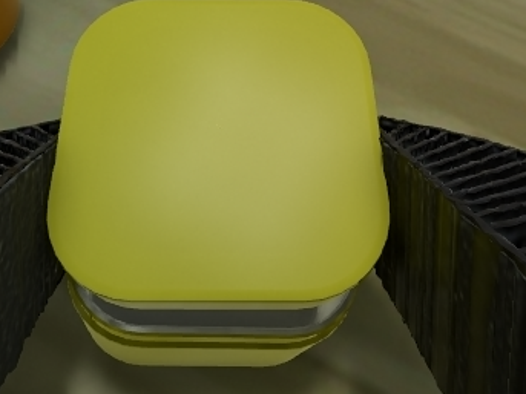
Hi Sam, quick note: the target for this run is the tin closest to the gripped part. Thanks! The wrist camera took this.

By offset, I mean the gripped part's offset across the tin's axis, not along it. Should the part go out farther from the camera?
No
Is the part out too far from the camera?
Yes
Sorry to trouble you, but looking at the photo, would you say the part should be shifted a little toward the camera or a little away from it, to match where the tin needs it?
toward
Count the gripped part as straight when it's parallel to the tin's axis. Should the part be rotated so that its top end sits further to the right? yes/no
yes
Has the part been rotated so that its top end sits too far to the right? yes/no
no
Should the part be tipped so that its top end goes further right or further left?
right
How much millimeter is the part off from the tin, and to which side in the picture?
1.4 mm to the left
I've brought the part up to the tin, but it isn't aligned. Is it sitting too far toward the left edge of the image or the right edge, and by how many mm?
The left edge, 1.4 mm
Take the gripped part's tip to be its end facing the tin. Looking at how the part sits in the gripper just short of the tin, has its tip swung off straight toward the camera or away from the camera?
Its tip has swung 7.1° away from the camera.
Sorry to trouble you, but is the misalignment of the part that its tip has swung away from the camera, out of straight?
Yes
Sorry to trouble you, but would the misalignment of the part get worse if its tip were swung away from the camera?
Yes
